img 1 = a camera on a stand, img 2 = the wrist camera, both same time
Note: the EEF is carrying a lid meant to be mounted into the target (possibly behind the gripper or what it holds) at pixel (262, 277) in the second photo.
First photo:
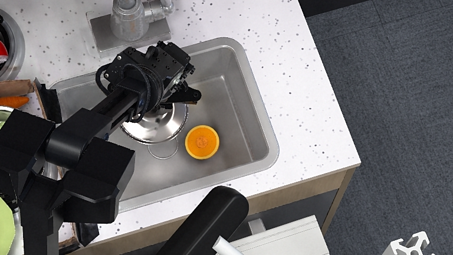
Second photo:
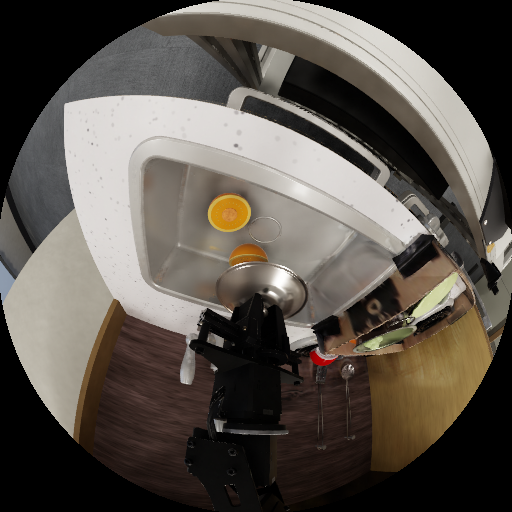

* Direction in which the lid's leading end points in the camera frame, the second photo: [0.11, -0.60, 0.79]
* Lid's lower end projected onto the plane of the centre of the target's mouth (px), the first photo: (151, 111)
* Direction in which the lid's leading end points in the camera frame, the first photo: [-0.15, 0.29, 0.94]
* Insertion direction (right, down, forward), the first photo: [-0.03, 0.37, 0.93]
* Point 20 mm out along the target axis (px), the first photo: (160, 117)
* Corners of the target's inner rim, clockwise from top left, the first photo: (52, 92), (231, 43), (272, 156), (86, 211)
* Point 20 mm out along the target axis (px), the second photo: (261, 296)
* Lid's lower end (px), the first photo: (151, 109)
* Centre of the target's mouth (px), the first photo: (161, 124)
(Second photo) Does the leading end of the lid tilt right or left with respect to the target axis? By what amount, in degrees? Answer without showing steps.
Right, 3 deg
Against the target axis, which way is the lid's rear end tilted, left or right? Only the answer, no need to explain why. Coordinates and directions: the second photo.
Left
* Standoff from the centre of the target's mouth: 7.0 mm
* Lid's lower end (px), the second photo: (261, 295)
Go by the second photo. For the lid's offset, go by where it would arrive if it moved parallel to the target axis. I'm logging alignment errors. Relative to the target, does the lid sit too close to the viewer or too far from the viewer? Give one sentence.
It sits too far from the viewer.
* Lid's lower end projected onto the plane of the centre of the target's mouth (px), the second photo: (261, 289)
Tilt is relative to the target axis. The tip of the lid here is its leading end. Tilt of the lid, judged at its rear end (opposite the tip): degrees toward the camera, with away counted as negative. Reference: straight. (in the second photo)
8°
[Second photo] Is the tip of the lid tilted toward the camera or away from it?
away
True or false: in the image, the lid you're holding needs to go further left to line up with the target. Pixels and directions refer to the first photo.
False
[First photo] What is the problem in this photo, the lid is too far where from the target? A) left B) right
A
